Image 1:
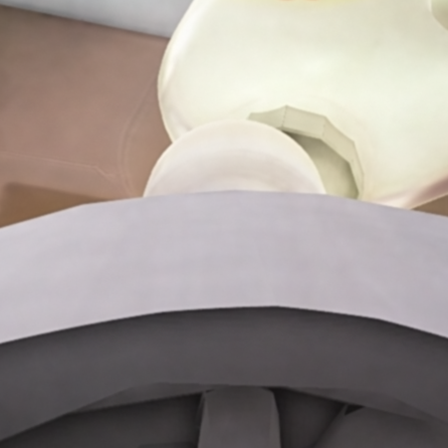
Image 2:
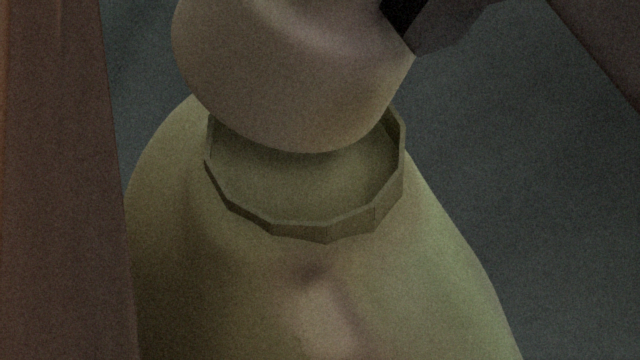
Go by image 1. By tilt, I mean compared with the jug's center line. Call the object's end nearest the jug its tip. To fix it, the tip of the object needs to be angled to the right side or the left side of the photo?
It needs to be angled to the right side.
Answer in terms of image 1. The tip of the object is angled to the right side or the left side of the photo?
It is angled to the left side.
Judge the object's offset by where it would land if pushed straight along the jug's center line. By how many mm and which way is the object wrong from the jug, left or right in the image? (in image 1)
16 mm left
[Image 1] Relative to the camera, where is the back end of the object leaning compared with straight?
Toward the camera
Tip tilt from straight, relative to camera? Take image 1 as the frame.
21° away from the camera.
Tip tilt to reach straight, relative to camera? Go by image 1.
21° toward the camera.
